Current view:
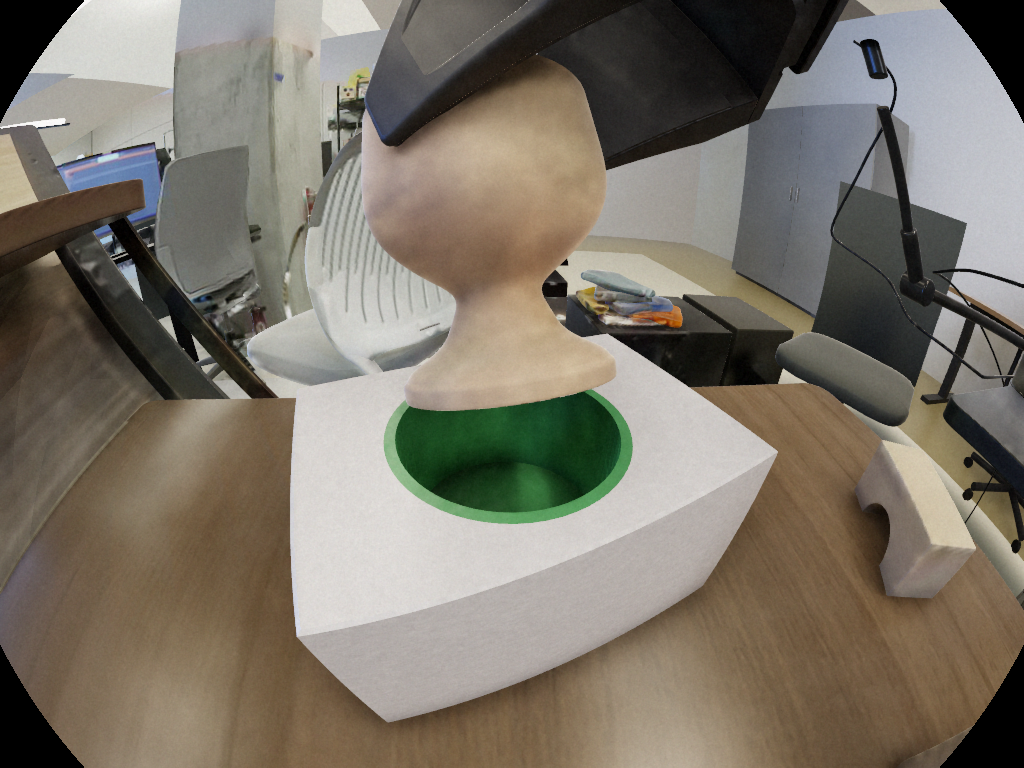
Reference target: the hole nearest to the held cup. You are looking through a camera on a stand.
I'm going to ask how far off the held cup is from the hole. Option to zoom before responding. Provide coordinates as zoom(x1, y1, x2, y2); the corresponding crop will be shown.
zoom(170, 0, 780, 610)
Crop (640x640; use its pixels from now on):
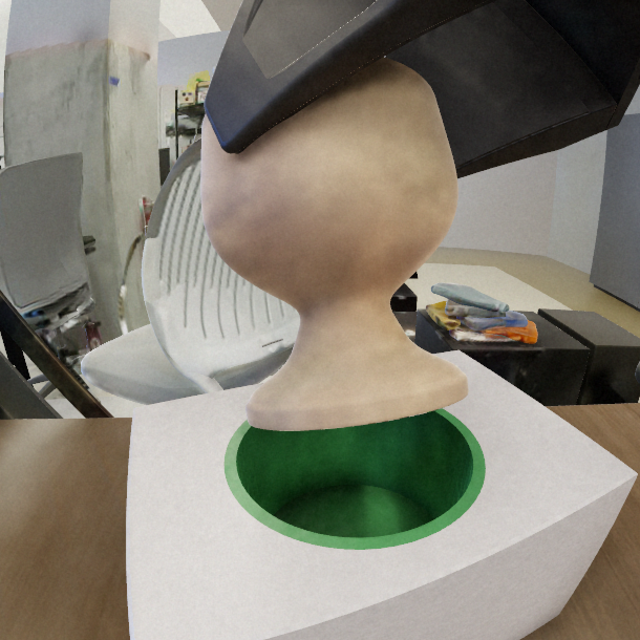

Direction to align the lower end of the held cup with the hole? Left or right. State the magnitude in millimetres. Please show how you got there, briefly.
Lower end at (357, 405), hole at (354, 447)
Gap along the axis ≈ 9.9 mm
Pushed straight in, it lands at (356, 448)
Its miss has a component of 1.9 px right
Scale that way ≈ 5.03 px/mm
Offset = 1.9 / 5.03 = 0.4 mm
Final answer: Left, 0.4 mm

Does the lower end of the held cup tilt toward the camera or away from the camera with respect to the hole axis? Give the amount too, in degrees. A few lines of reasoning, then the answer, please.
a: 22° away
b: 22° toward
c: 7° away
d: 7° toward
If it were straight, the held cup would be seen about 60° from end-on
It's seen about 82° from end-on
Its rear end leans 82 - 60 = 22° away from the camera, so its lower end points toward the camera
Final answer: b

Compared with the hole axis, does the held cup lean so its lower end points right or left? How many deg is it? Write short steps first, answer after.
Lower end at (357, 405)
50 mm back along its center line: (323, 152)
If it were straight, that would be at (364, 117)
The difference has a component of 45.4 px left
At about 5.81 px/mm, that's 45.4 / 5.81 = 7.8 mm
Its rear end leans asin(7.8 / 50) = 9° that way, so its lower end points right
Final answer: Right, 9°

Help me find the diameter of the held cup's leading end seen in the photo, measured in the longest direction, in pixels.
223 px

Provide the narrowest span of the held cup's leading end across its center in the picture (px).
34 px

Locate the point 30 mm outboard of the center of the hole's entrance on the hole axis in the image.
(357, 299)

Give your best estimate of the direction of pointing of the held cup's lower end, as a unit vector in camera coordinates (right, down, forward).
[0.13, 0.98, 0.14]

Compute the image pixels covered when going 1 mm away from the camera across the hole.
3.0
